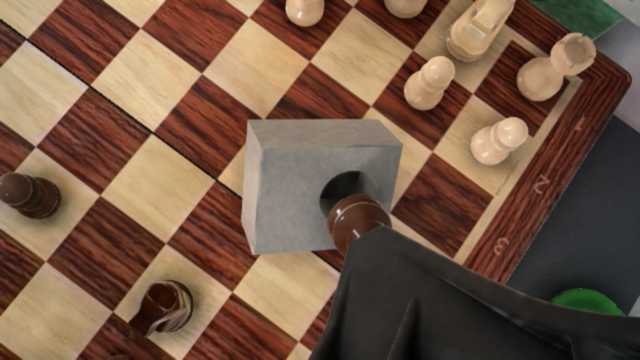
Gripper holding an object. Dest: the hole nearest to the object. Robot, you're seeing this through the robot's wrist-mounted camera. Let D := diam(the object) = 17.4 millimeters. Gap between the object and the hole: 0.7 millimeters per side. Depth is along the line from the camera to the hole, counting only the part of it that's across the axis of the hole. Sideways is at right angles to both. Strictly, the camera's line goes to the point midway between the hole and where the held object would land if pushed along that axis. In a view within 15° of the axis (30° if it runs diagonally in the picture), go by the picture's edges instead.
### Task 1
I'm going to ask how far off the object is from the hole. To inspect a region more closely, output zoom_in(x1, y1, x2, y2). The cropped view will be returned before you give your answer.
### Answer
zoom_in(280, 130, 410, 260)
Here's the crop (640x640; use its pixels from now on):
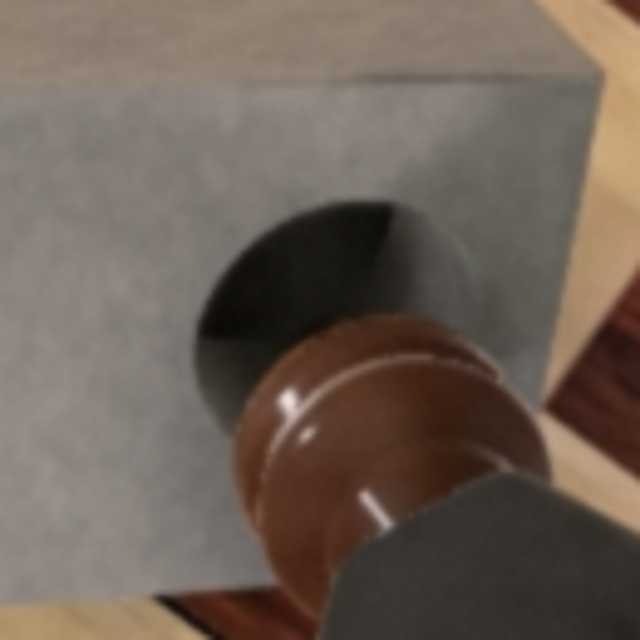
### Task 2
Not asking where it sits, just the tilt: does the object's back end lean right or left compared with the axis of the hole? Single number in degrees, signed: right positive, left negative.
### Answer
0
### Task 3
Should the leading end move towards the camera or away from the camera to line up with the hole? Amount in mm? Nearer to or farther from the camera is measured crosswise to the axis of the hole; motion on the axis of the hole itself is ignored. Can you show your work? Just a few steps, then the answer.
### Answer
Leading end at (373, 447), hole at (339, 335)
Gap along the axis ≈ 10.5 mm
Pushed straight in, it lands at (316, 358)
Its miss has a component of 6.3 px away from the camera
Scale that way ≈ 13.04 px/mm
Offset = 6.3 / 13.04 = 0.5 mm
Answer: Towards, 0.5 mm
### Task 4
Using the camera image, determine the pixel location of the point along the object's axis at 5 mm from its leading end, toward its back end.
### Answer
(398, 487)
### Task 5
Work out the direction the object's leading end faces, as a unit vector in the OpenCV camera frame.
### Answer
[-0.23, -0.39, 0.89]
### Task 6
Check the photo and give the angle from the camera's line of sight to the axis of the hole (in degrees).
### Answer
36°
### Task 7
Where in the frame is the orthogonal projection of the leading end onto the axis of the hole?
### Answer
(398, 423)
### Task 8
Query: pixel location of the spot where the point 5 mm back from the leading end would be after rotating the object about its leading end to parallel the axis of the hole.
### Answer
(403, 493)
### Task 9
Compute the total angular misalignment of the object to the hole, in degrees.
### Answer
6°
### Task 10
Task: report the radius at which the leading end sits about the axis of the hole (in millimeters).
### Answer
2.0 mm
